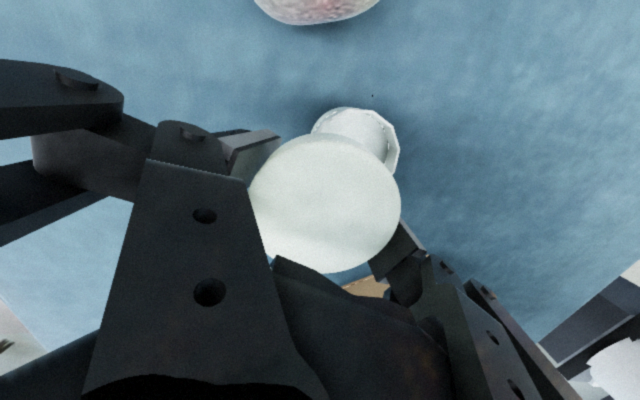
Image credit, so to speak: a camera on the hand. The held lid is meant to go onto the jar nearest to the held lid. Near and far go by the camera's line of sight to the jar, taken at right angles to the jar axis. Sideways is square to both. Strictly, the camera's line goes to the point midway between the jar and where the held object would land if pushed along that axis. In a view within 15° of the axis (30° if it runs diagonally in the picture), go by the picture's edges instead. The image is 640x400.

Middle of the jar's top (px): [353, 159]
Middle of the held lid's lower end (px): [322, 199]
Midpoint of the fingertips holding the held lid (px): [320, 181]
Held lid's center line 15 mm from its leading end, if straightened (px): [324, 218]
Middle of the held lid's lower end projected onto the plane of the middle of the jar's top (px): [319, 172]
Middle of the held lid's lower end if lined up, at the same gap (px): [369, 181]
